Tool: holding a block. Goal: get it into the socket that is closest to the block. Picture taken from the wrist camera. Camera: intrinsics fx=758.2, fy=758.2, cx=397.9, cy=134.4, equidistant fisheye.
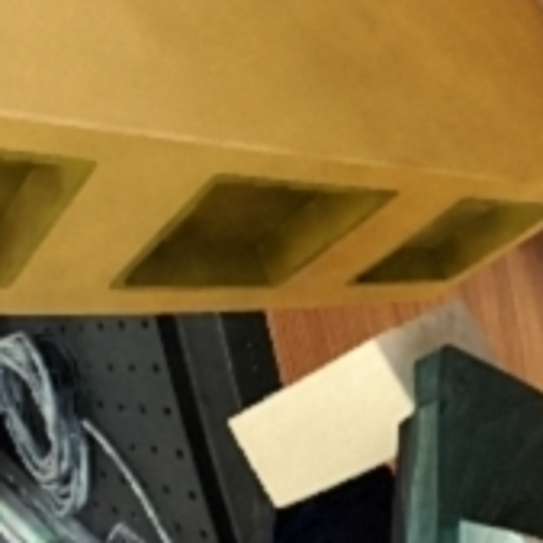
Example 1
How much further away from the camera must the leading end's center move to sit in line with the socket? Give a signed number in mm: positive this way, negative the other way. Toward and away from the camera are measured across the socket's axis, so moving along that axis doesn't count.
3.2
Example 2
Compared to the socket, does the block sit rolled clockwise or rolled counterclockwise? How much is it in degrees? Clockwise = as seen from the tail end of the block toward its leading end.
Clockwise, 10°
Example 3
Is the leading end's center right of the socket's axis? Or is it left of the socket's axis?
Right
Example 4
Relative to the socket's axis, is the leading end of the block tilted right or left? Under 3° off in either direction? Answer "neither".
Left
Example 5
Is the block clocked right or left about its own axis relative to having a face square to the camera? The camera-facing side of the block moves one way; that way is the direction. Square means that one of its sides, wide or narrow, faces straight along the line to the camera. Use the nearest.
Left
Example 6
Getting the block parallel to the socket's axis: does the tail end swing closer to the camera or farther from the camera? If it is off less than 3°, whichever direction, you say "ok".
Closer
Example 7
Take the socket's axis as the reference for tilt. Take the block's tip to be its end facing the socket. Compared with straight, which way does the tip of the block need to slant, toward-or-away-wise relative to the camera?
Away from the camera
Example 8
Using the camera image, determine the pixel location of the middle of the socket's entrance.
[250, 242]
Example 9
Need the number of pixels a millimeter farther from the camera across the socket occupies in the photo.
2.4
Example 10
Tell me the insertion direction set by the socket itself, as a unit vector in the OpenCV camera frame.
[-0.34, -0.83, 0.44]
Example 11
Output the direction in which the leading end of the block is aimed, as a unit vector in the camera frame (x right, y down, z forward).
[-0.49, -0.83, 0.26]
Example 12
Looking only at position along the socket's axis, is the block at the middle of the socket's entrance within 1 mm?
No
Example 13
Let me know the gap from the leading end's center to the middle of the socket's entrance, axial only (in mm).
23.6 mm
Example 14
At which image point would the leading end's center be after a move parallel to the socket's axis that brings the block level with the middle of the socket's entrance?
[298, 219]
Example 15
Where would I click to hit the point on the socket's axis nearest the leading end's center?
[294, 380]
